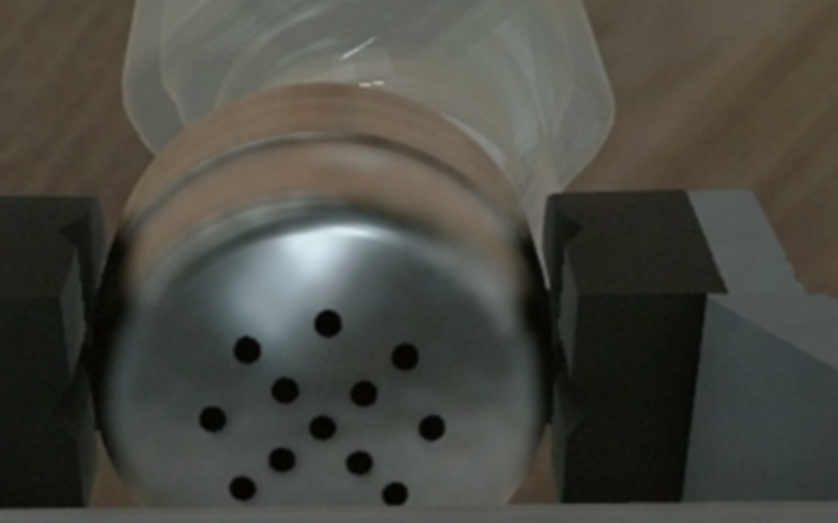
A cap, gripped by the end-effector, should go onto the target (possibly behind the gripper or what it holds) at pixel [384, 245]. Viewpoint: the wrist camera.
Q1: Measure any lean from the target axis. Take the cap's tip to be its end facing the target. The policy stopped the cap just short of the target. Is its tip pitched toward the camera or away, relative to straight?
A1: Its tip is pitched away from the camera.

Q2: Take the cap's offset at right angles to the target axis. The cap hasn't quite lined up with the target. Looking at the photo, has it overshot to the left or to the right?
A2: It has overshot to the left.

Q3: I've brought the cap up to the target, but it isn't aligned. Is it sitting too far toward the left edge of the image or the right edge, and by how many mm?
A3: The left edge, 4.8 mm

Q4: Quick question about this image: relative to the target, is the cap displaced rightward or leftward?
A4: It's displaced leftward.

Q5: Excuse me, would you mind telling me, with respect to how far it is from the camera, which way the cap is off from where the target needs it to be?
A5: Too near the camera

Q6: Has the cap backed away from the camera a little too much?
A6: No

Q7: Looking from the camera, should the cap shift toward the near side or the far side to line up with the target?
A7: Far side
